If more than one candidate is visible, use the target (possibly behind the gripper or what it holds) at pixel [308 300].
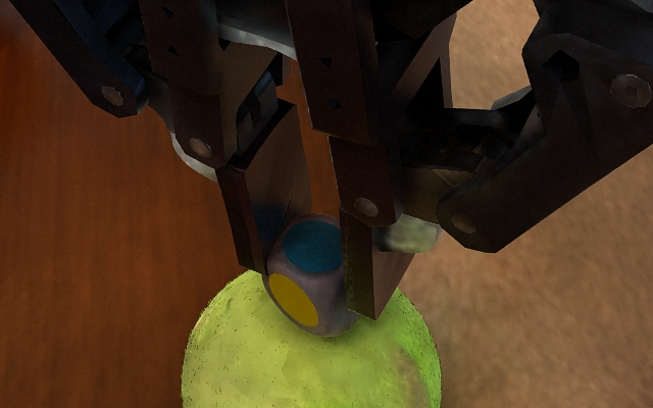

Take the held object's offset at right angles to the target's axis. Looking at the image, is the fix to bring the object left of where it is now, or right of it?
The fix is to bring it left.
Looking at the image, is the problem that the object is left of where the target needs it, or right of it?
It's right of it.
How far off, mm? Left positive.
-3.5 mm
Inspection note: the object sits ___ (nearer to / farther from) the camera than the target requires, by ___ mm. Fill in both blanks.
Nearer to, 1.3 mm
